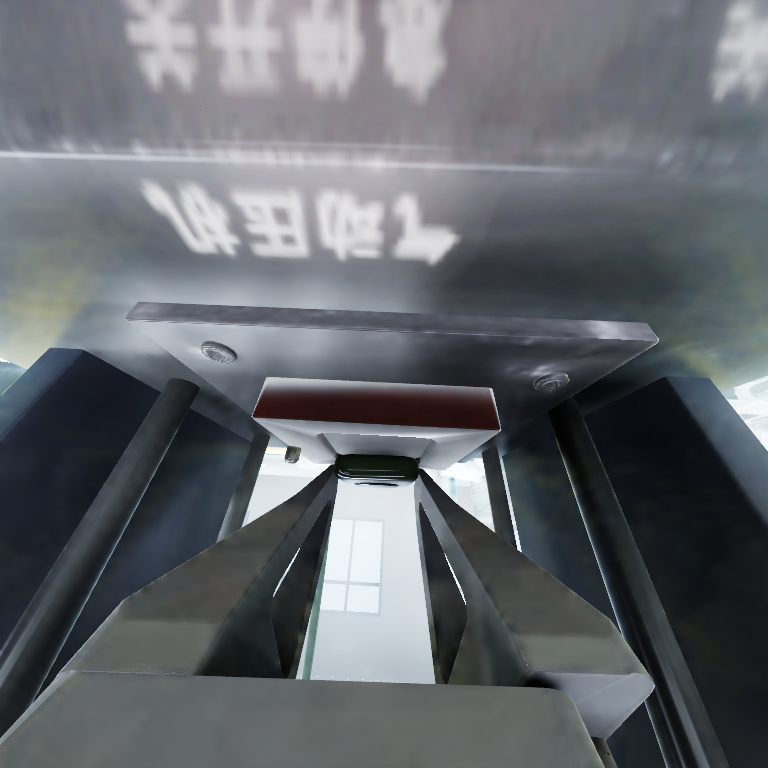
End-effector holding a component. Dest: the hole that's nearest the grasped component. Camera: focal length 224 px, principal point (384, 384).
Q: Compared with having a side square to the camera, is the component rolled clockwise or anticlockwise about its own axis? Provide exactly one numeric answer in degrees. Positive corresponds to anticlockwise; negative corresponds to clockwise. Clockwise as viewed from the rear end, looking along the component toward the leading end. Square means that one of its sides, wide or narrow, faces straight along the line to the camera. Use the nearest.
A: 2

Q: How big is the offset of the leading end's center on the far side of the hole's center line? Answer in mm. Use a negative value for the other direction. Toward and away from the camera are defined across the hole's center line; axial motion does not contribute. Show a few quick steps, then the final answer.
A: Leading end at (377, 462), hole at (377, 452)
Gap along the axis ≈ 1.2 mm
Pushed straight in, it lands at (377, 460)
Its miss has a component of 7.6 px further from the camera
Scale that way ≈ 0.45 px/mm
Offset = 7.6 / 0.45 = 16.9 mm
So: 16.9

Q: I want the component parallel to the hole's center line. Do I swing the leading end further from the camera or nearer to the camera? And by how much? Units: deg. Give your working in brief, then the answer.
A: If it were straight, the component would be seen about 79° from end-on
It's seen about 81° from end-on
Its rear end leans 81 - 79 = 2° further from the camera, so its leading end points nearer to the camera
So: 2 deg further
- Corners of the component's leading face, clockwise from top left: (332, 452), (420, 455), (409, 469), (347, 467)
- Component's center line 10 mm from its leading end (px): (376, 483)
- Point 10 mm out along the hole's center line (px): (375, 475)
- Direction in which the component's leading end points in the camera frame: [0.03, -0.88, 0.48]
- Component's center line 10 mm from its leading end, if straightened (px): (376, 483)
